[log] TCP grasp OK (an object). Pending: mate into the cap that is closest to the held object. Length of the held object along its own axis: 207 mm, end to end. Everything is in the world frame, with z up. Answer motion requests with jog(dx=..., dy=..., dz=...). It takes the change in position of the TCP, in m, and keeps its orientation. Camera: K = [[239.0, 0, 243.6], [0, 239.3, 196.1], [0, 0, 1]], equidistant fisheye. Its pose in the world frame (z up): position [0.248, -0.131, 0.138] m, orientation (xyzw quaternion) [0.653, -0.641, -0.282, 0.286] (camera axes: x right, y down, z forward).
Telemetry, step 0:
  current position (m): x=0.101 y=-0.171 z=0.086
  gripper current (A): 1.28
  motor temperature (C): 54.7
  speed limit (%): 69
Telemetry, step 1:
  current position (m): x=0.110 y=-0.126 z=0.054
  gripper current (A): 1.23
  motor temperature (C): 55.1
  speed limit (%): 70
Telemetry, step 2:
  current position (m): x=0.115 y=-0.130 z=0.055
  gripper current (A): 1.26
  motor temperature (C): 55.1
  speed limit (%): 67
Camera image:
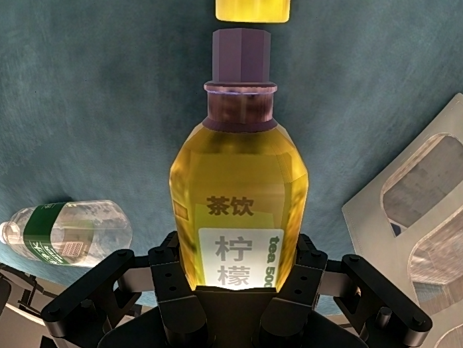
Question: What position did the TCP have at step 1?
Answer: x=0.110 y=-0.126 z=0.054

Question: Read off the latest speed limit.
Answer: 67%

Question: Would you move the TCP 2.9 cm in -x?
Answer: jog(dx=-0.029, dy=0.000, dz=0.000)
